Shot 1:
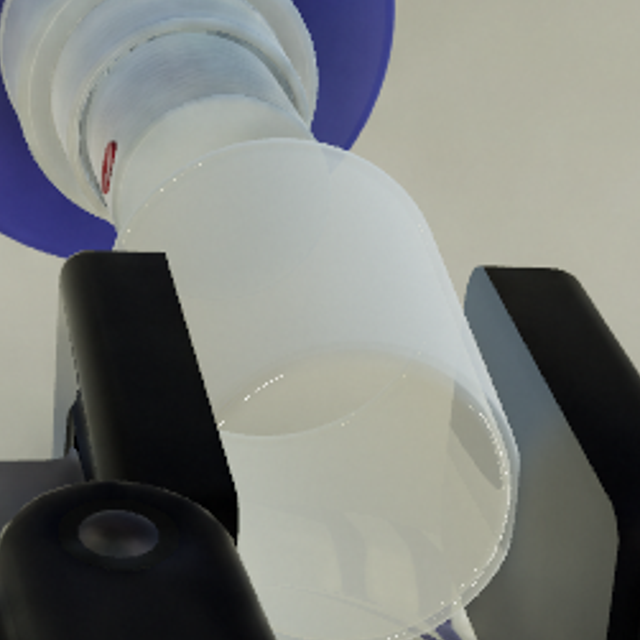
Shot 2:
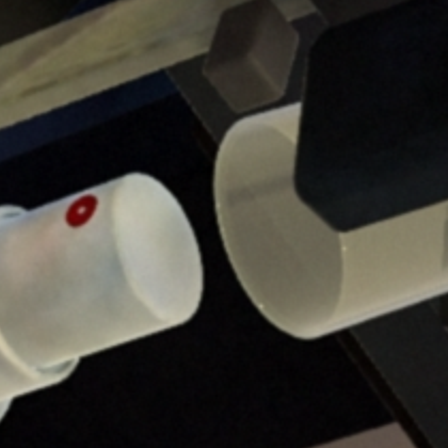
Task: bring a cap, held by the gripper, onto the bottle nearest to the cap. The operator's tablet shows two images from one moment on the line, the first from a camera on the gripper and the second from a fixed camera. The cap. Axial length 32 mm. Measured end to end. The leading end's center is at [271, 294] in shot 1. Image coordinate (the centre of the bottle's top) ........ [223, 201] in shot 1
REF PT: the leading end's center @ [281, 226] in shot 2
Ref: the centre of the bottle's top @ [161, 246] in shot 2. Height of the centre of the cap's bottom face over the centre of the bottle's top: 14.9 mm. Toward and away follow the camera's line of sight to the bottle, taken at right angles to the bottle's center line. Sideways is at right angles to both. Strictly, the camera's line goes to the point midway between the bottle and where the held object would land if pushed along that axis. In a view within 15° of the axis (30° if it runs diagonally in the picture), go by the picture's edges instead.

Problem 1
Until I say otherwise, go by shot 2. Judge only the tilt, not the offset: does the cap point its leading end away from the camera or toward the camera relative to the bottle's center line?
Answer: Away
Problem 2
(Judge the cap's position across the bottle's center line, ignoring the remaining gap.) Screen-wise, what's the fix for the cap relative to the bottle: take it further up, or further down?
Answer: Take it further up on the screen.
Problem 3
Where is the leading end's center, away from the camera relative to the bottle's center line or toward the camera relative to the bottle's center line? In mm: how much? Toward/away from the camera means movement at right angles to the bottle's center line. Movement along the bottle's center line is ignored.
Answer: Toward, 0.3 mm
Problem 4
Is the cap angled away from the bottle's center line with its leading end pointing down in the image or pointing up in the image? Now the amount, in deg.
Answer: Up, 1 deg
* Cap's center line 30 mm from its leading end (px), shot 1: [344, 495]
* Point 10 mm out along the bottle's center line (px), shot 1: [243, 246]
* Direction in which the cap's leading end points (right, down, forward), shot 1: [0.02, -0.33, 0.94]
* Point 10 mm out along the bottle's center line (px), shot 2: [237, 220]
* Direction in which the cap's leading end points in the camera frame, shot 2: [-0.75, 0.30, 0.59]
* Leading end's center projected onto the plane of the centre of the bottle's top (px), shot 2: [166, 266]
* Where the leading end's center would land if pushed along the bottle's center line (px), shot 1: [238, 223]
